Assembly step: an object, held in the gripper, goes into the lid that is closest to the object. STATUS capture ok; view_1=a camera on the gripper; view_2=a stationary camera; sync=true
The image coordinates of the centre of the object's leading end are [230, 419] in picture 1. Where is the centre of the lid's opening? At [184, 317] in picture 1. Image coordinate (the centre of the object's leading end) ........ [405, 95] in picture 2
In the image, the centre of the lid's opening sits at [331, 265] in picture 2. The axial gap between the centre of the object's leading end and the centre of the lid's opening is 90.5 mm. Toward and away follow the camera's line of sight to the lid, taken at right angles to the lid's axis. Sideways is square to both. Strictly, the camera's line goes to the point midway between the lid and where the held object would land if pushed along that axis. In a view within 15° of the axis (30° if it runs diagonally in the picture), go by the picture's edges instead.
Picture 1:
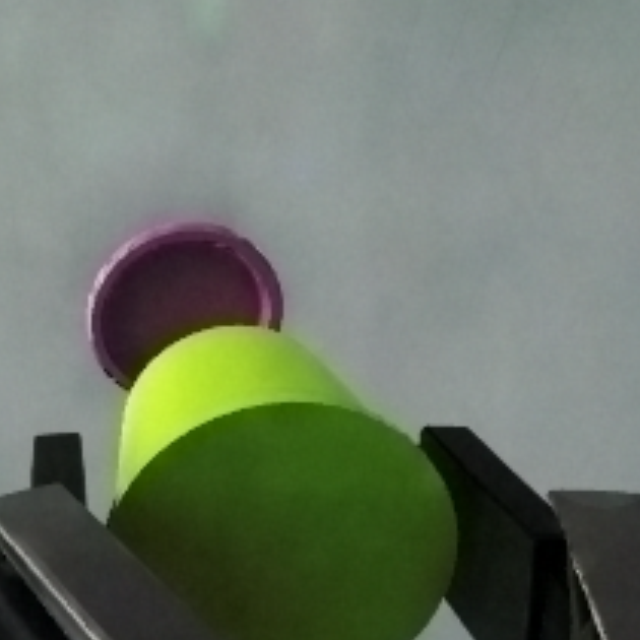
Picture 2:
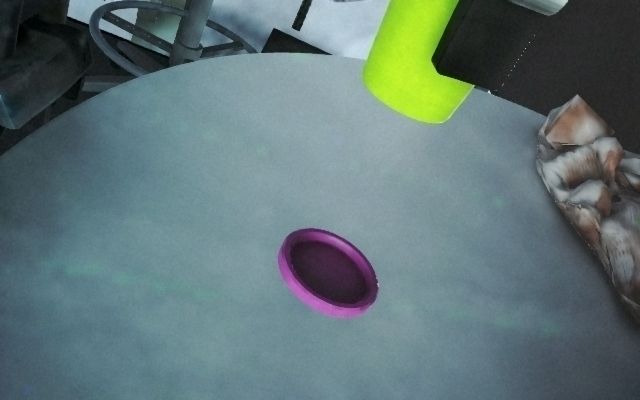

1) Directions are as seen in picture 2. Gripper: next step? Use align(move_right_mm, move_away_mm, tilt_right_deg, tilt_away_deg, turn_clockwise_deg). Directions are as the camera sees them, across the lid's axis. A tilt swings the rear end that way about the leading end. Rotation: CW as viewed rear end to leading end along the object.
align(9.0, 7.3, 1, -1, 0)
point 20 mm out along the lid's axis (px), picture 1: [195, 343]
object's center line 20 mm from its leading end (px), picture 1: [254, 469]
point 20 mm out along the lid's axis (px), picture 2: [349, 235]
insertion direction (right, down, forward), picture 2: [-0.40, 0.74, 0.54]
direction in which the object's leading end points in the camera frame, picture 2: [-0.38, 0.76, 0.53]
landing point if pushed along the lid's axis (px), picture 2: [309, 264]
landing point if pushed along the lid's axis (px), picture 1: [173, 276]
